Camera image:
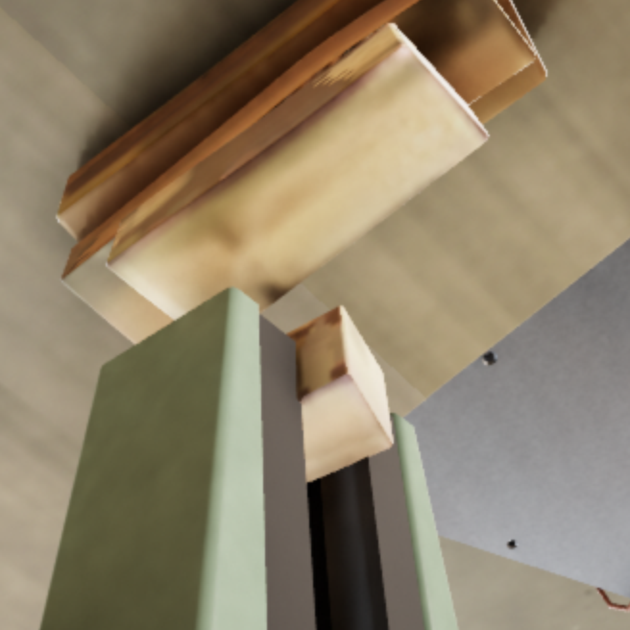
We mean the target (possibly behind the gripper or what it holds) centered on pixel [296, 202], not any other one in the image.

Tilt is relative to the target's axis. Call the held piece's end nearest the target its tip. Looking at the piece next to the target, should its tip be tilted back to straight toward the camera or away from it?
Its tip should be tilted back away from the camera.
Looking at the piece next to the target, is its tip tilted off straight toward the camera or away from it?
Its tip is tilted off toward the camera.
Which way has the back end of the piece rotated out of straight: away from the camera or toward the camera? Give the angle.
Away from the camera, 17°
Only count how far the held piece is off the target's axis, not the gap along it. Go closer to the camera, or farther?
Closer.
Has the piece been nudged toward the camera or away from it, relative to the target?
Away from it
